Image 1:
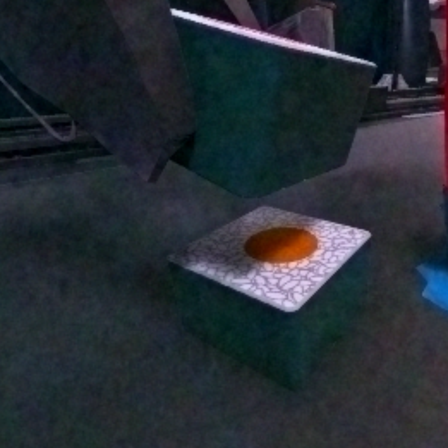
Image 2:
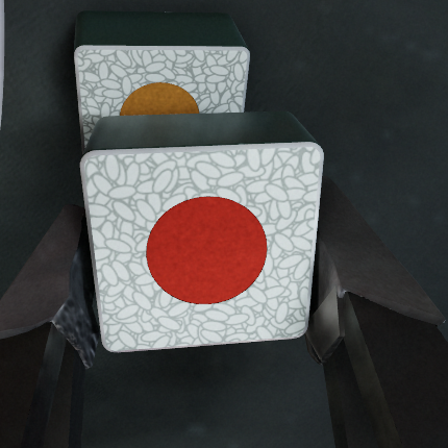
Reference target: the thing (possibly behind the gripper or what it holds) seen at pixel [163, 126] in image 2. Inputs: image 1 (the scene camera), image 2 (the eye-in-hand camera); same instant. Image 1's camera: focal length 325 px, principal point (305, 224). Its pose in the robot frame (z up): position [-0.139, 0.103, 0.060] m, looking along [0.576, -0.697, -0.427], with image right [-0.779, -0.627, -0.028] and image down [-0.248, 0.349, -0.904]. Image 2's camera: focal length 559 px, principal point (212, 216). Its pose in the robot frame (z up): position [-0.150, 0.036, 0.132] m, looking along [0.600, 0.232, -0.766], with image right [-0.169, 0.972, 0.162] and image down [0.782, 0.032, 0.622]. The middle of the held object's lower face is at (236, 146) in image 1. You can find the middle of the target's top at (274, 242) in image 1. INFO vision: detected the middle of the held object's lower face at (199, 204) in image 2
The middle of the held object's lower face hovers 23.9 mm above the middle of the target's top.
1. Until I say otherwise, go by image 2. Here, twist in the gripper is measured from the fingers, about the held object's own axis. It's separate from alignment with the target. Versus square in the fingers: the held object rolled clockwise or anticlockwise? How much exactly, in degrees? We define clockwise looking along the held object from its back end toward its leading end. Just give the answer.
1° clockwise
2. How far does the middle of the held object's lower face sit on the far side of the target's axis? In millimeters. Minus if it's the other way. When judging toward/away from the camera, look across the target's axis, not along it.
5.0
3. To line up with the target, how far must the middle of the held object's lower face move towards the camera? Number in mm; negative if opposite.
5.0
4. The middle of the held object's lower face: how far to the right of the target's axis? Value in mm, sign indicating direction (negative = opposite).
3.9
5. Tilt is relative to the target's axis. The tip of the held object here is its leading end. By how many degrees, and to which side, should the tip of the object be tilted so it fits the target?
3° to the left
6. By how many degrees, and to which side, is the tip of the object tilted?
3° to the right
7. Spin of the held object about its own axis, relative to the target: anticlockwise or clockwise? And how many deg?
3° anticlockwise
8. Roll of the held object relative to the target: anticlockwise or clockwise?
Anticlockwise
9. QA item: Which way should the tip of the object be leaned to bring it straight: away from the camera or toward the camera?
The tip should be leaned 16° toward the camera.
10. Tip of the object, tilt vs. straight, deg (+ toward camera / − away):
-16°
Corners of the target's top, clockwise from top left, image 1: (160, 256), (263, 203), (375, 230), (293, 313)
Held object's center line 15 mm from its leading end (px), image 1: (248, 68)
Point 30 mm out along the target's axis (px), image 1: (264, 113)
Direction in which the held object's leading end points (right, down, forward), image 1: [-0.25, 0.85, 0.46]
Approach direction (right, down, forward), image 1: [0.03, 0.90, 0.43]
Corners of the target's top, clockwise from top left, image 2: (71, 45), (253, 46), (236, 190), (84, 197)
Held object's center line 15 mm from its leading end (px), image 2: (203, 237)
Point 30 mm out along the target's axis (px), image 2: (179, 208)
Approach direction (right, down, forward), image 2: [-0.16, -0.62, 0.77]
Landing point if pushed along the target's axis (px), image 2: (184, 141)
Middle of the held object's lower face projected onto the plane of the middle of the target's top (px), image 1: (248, 246)
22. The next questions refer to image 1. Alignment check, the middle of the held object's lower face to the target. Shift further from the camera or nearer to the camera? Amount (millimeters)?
0.8 mm further
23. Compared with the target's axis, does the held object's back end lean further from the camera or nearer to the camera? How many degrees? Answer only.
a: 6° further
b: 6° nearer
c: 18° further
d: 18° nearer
b
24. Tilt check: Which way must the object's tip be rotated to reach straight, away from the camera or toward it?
The tip must be rotated 6° toward the camera.
